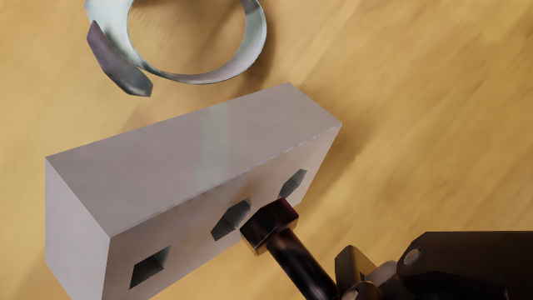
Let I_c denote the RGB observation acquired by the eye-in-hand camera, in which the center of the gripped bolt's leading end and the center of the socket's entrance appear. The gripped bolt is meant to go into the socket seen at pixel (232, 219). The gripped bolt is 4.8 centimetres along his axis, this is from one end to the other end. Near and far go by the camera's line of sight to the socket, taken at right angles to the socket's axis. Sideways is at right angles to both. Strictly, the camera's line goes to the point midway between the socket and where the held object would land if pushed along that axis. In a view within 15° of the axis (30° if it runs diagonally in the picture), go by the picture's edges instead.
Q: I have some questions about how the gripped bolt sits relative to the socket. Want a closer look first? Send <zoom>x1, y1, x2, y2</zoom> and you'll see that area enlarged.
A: <zoom>150, 70, 380, 300</zoom>
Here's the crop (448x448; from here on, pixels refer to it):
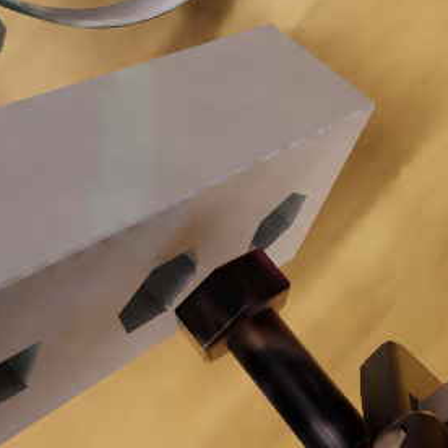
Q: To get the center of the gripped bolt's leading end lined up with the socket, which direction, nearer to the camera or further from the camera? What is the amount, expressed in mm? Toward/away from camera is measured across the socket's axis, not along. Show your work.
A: Leading end at (214, 283), socket at (160, 291)
Gap along the axis ≈ 10.6 mm
Pushed straight in, it lands at (177, 246)
Its miss has a component of 19.1 px nearer to the camera
Scale that way ≈ 1.77 px/mm
Offset = 19.1 / 1.77 = 10.8 mm
So: 10.8 mm further
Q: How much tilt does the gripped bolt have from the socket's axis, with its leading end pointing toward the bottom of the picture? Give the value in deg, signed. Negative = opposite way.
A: -7
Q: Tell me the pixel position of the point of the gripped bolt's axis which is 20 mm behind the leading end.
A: (282, 368)
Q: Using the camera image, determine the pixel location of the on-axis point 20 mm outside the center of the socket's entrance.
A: (228, 360)
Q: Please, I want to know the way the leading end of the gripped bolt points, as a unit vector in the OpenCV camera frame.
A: [-0.62, -0.71, 0.35]
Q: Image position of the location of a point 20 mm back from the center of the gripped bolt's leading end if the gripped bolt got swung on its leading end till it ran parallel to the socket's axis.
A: (291, 358)
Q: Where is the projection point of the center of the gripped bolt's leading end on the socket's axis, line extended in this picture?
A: (196, 326)
